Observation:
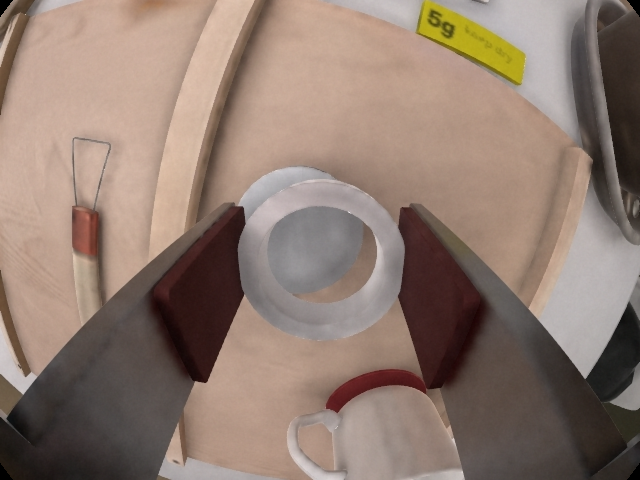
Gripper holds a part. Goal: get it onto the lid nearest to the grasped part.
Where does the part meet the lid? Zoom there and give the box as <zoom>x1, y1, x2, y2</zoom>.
<zoom>180, 80, 460, 360</zoom>
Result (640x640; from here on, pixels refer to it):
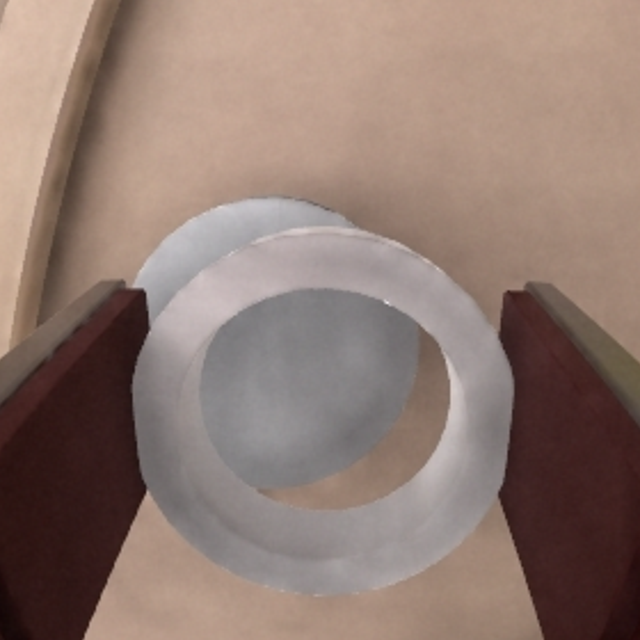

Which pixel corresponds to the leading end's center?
x=324, y=398

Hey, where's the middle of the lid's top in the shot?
x=268, y=354

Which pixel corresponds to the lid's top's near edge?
x=265, y=198

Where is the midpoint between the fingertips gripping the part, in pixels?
x=323, y=373

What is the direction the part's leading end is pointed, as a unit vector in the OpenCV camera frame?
[0.03, -0.28, 0.96]

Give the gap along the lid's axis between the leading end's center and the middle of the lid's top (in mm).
17.6 mm

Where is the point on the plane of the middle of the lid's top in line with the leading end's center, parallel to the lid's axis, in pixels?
x=318, y=362

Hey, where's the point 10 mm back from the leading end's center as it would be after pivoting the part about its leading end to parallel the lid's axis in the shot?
x=328, y=426

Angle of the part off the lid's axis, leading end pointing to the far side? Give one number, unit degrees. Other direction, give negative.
0

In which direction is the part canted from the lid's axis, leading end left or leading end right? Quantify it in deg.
Right, 4°

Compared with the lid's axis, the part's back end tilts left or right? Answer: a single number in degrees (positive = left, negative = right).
+4

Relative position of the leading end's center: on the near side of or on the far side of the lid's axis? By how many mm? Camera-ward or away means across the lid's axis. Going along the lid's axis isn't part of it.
Far side, 1.5 mm

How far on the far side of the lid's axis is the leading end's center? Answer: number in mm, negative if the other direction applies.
+1.5
